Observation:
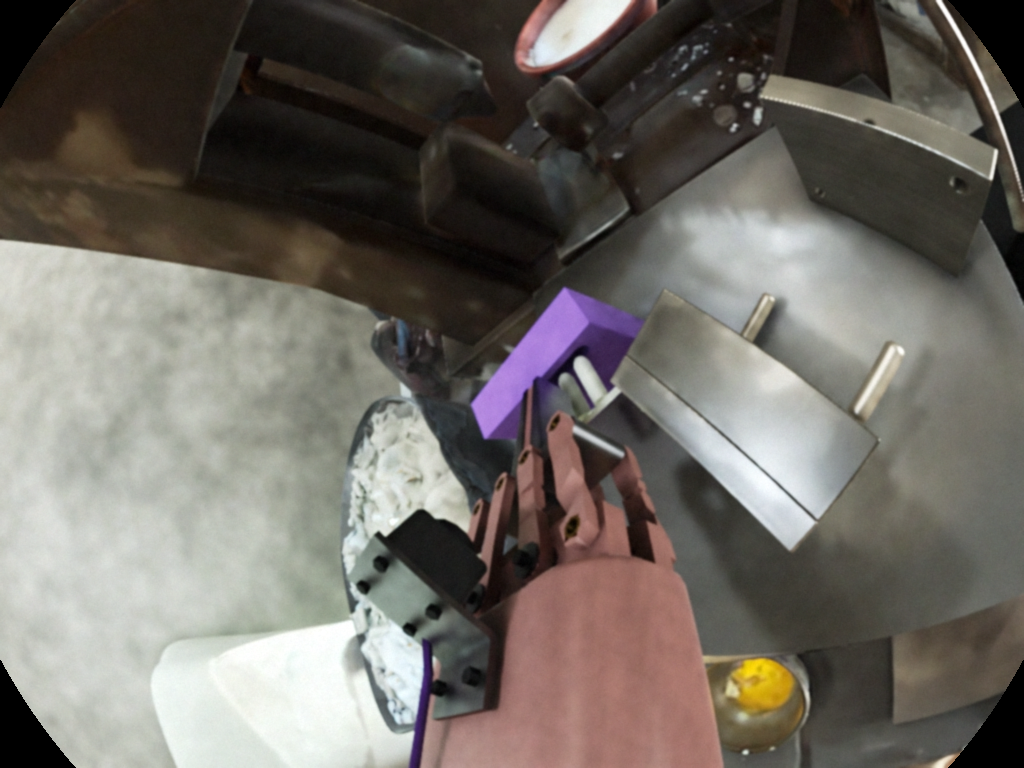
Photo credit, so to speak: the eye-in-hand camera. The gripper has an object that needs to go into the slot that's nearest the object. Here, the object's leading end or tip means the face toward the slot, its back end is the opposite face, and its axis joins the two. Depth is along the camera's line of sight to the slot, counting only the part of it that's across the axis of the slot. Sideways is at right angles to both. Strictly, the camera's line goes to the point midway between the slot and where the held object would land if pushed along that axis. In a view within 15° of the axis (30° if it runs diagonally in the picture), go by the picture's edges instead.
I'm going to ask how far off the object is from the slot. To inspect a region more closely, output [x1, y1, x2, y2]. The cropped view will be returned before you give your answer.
[500, 320, 610, 430]
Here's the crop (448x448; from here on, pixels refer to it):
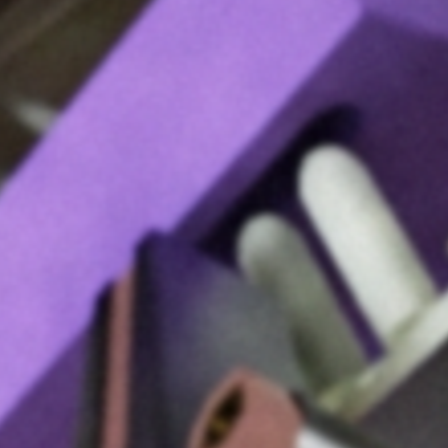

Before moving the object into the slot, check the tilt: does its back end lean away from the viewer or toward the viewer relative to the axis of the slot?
toward

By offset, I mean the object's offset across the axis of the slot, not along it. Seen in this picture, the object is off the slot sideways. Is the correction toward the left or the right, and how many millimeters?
Toward the right, 3.3 mm

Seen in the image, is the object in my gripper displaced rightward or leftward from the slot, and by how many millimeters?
Leftward, 3.3 mm

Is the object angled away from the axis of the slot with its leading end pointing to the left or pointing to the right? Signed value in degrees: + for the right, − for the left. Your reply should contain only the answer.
1

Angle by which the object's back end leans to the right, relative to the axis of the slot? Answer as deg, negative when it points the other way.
-1

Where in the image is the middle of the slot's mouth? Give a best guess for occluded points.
[240, 229]

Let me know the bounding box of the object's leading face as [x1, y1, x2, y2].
[111, 137, 358, 374]

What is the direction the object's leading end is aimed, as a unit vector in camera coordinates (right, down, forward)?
[-0.31, -0.74, 0.60]

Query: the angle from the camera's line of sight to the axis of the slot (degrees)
59 degrees

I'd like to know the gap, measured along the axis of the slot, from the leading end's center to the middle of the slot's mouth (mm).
3.5 mm

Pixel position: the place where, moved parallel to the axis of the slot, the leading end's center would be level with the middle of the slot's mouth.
[219, 243]

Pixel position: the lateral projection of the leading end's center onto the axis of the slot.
[251, 249]
